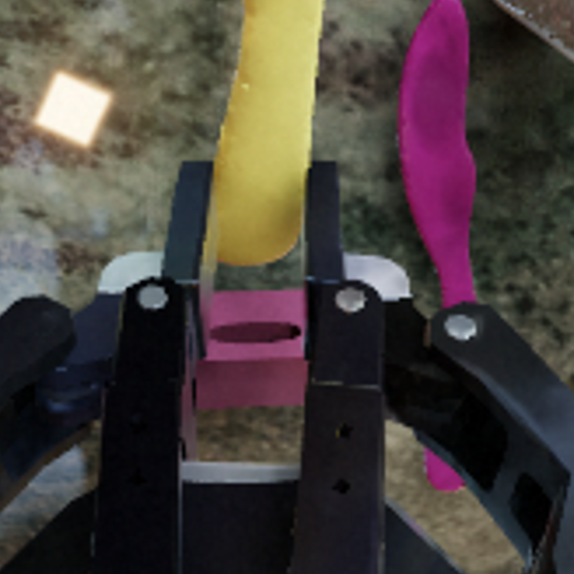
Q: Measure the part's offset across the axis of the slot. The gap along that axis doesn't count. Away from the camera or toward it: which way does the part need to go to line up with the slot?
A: toward
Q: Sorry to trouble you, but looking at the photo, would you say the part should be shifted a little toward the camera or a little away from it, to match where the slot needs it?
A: toward
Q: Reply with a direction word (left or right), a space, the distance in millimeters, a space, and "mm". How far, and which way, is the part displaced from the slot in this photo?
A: left 4 mm
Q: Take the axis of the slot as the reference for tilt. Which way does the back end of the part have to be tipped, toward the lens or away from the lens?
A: Away from the lens
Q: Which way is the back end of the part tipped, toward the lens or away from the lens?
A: Toward the lens
